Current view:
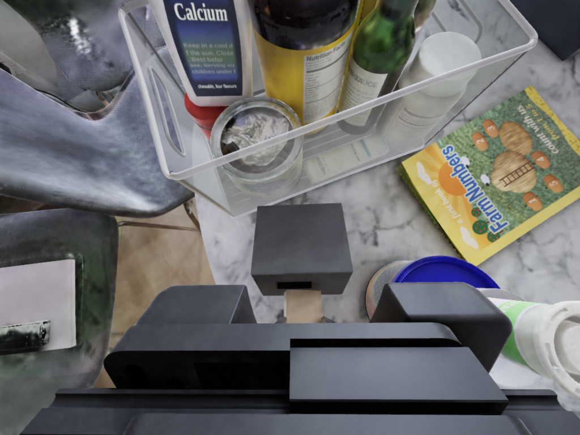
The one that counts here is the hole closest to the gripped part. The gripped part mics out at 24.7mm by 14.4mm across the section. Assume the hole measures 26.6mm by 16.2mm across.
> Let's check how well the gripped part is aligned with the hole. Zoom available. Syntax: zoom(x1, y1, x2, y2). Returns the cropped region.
zoom(250, 240, 350, 340)
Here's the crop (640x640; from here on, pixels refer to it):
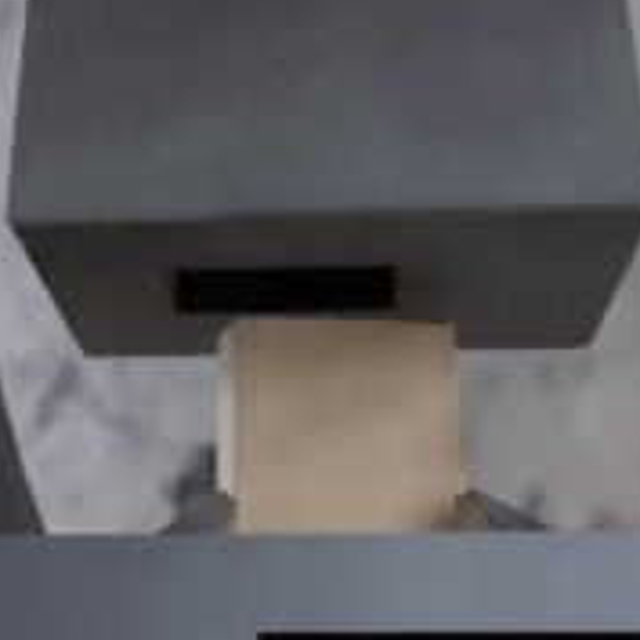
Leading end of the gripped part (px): (333, 328)
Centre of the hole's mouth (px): (281, 291)
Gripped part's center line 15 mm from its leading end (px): (337, 472)
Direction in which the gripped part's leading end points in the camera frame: [-0.01, -0.90, 0.44]
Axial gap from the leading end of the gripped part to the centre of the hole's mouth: 4 mm
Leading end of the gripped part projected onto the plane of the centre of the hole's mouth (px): (332, 291)
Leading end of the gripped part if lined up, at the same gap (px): (282, 328)
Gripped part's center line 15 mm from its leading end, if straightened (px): (338, 469)
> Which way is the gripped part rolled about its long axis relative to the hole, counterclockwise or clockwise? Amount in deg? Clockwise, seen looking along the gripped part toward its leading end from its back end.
Clockwise, 12 degrees
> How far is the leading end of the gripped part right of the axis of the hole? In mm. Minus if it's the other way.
6
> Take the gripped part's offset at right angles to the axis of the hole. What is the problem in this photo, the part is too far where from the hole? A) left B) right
B
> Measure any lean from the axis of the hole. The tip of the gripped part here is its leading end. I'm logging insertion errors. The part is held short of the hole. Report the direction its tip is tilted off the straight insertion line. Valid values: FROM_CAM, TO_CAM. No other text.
TO_CAM
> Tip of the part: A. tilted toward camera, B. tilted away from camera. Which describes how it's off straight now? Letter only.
A
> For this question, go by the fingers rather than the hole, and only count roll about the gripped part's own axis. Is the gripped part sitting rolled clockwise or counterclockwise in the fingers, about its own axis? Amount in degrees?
Clockwise, 10 degrees
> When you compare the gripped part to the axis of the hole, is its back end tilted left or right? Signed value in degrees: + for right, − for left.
0
